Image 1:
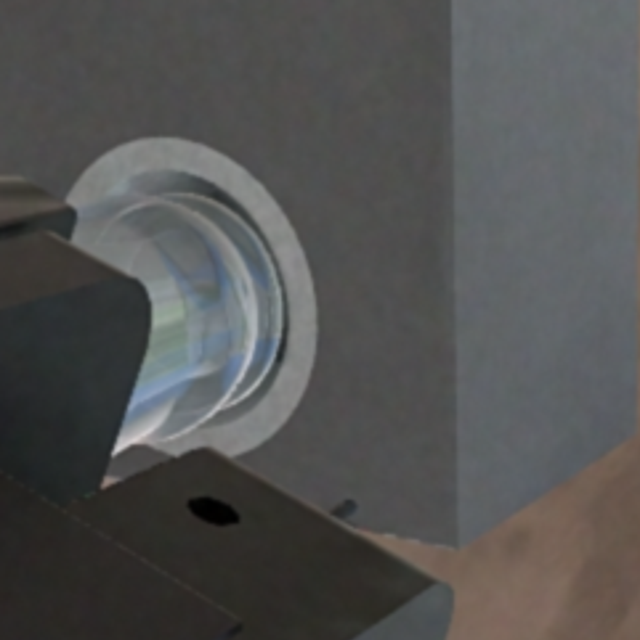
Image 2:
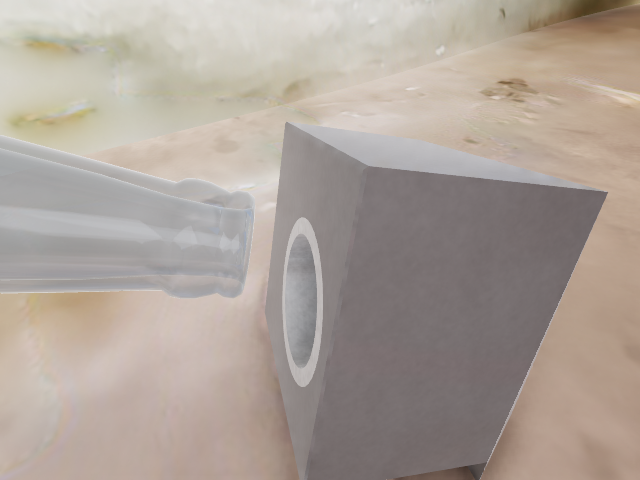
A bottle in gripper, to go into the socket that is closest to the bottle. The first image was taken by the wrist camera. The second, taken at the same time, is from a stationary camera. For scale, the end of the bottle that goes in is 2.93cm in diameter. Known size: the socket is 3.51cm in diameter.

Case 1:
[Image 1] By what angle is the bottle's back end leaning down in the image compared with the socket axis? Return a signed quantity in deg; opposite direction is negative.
-3
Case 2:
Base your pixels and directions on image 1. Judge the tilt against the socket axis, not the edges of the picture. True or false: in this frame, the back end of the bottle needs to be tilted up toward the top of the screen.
False
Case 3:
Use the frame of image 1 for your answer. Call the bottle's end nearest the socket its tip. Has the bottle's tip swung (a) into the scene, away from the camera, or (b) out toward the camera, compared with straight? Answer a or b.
a
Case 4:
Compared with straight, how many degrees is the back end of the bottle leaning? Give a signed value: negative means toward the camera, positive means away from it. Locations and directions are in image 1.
-5°
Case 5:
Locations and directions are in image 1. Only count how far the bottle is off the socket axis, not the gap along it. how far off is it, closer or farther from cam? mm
closer, 13.8 mm
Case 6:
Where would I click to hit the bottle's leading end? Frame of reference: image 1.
[195, 300]
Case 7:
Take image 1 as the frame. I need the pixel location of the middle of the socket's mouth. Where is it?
[177, 300]
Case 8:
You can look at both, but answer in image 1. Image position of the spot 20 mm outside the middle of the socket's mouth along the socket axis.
[81, 335]
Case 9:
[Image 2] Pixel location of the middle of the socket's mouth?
[298, 299]
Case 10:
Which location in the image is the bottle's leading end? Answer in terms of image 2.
[248, 245]
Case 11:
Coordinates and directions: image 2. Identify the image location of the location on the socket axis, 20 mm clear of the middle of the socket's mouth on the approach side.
[220, 299]
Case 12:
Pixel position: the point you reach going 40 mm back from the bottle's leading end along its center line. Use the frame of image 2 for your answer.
[71, 223]
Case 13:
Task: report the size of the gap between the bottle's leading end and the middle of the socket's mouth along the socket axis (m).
0.0137 m
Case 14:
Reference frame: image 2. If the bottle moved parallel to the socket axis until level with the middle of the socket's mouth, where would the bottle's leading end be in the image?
[301, 247]
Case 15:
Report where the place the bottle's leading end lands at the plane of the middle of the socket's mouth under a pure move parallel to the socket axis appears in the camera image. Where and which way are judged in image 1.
[258, 277]
